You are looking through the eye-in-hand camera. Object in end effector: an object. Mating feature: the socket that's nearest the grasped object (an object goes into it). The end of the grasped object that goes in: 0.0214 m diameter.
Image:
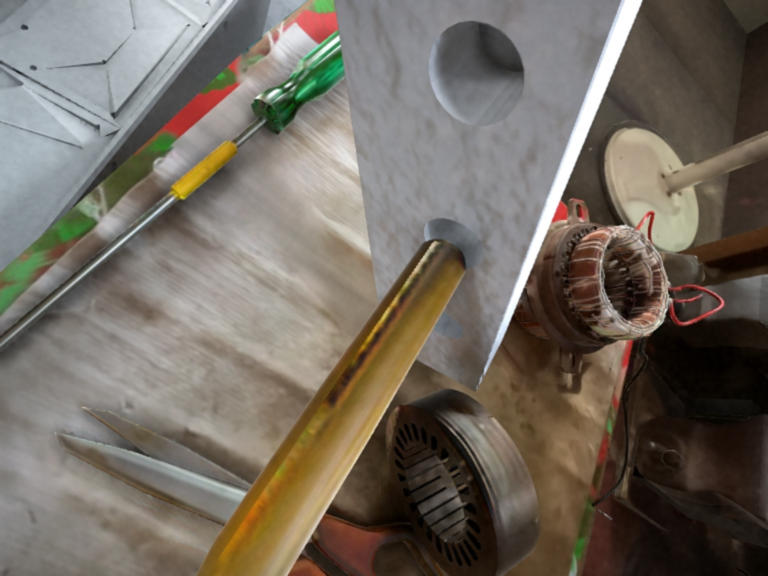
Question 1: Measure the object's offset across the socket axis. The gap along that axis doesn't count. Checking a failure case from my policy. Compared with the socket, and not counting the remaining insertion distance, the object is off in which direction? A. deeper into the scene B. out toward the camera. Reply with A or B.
A

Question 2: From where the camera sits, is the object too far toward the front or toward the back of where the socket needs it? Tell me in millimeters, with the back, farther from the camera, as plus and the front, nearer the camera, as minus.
+5.2 mm

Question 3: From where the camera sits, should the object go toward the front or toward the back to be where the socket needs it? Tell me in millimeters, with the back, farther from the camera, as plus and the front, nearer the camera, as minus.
-5.2 mm
